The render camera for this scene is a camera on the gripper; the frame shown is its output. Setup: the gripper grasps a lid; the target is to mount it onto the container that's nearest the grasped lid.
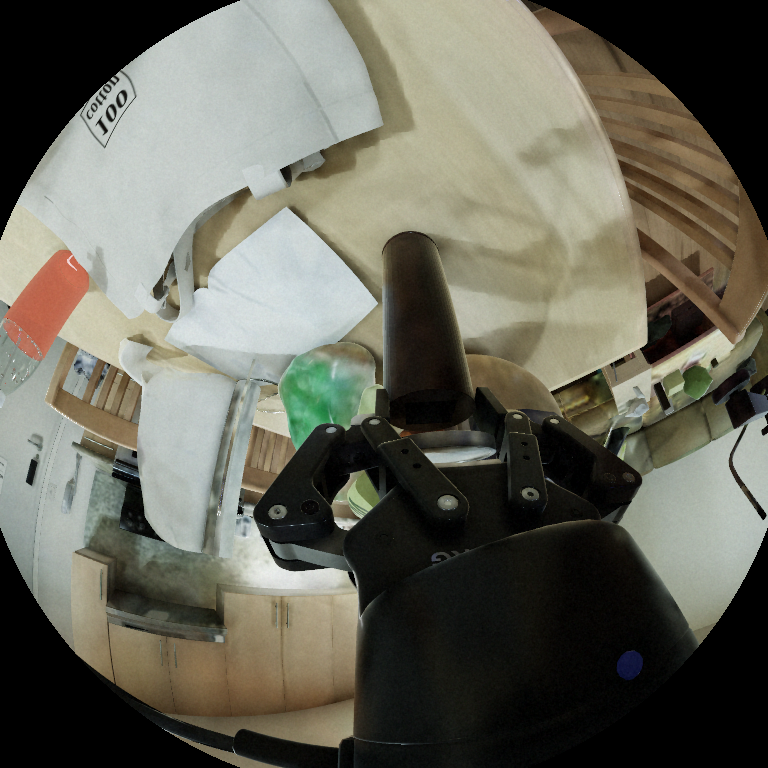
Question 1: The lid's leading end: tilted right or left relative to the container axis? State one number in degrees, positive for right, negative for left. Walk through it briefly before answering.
Leading end at (440, 444)
10 mm back along its center line: (441, 463)
If it were straight, that would be at (442, 463)
The difference has a component of 0.7 px left
At about 1.97 px/mm, that's 0.7 / 1.97 = 0.4 mm
Its back end leans asin(0.4 / 10) = 2° that way, so its leading end points right
Answer: 2

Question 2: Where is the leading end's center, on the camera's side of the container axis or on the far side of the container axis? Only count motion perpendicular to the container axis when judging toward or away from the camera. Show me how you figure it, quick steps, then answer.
Leading end at (440, 444), container at (430, 413)
Gap along the axis ≈ 23.4 mm
Pushed straight on, it lands at (436, 405)
Its miss has a component of 7.5 px towards the camera
Scale that way ≈ 0.8 px/mm
Offset = 7.5 / 0.8 = 9.4 mm
Answer: camera's side

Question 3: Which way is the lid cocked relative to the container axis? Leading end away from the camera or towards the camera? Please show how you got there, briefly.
If it were straight, the lid would be seen about 70° from end-on
It's seen about 78° from end-on
Its back end leans 78 - 70 = 8° away from the camera, so its leading end points towards the camera
Answer: towards
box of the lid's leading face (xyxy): [386, 429, 495, 454]
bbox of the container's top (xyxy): [383, 388, 476, 431]
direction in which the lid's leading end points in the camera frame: [0.00, -0.91, 0.42]
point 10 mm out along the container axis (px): (431, 429)
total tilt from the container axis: 8°
